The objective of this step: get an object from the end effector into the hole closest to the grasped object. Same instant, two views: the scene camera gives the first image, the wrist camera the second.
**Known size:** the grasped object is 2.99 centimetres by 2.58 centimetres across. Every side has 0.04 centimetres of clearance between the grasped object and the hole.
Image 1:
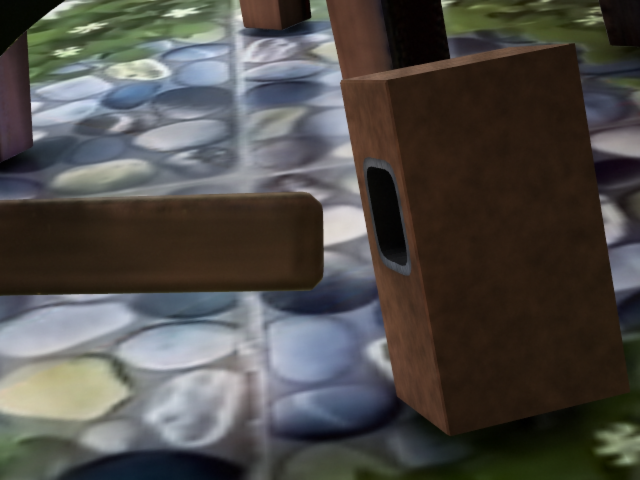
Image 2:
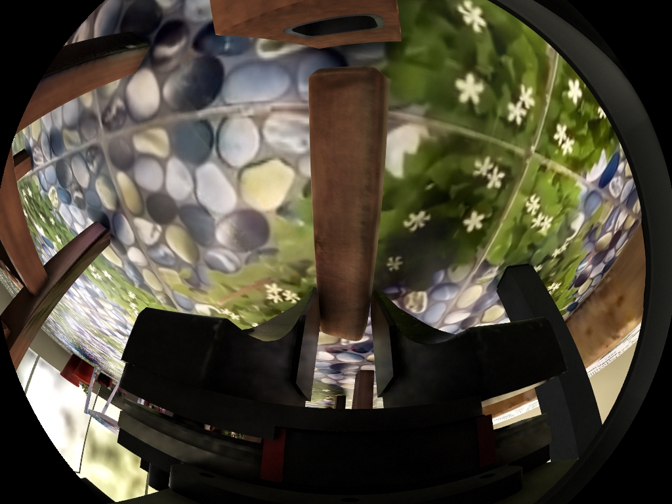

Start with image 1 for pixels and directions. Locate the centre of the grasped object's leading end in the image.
(317, 240)
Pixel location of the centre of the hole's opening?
(386, 215)
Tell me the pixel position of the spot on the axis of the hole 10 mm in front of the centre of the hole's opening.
(351, 222)
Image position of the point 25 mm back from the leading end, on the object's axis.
(224, 241)
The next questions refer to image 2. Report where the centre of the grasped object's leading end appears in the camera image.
(350, 71)
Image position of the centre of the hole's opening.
(336, 26)
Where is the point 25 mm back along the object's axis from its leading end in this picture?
(349, 128)
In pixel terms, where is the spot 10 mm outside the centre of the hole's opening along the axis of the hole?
(339, 48)
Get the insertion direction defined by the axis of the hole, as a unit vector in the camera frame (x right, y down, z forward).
[-0.12, -0.74, -0.66]
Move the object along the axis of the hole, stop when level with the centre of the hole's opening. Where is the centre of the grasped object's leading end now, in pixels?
(344, 26)
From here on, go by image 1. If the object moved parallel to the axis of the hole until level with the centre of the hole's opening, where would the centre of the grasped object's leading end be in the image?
(390, 224)
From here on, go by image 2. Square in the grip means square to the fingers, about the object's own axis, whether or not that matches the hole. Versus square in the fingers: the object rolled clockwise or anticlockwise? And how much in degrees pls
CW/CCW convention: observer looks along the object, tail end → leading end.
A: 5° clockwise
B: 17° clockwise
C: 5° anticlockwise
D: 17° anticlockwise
D
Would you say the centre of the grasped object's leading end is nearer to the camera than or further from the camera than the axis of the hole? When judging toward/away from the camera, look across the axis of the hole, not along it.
further
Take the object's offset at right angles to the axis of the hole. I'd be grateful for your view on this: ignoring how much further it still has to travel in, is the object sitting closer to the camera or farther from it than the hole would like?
farther
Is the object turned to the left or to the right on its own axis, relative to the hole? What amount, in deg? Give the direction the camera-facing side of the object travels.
3° left
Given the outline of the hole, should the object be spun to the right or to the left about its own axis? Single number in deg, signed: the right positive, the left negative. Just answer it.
3
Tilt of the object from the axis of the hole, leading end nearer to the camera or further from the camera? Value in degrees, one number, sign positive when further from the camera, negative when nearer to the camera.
9
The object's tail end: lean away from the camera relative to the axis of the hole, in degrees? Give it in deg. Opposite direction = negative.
-9
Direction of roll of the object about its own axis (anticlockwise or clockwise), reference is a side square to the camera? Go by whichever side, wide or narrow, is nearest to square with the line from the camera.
anticlockwise
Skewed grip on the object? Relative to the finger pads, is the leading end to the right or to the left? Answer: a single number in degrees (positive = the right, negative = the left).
0
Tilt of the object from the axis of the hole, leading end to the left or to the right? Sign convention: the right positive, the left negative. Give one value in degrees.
7
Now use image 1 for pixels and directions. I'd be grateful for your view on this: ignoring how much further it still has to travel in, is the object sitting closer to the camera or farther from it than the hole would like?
closer
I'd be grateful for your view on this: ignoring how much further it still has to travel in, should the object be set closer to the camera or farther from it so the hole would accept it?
farther
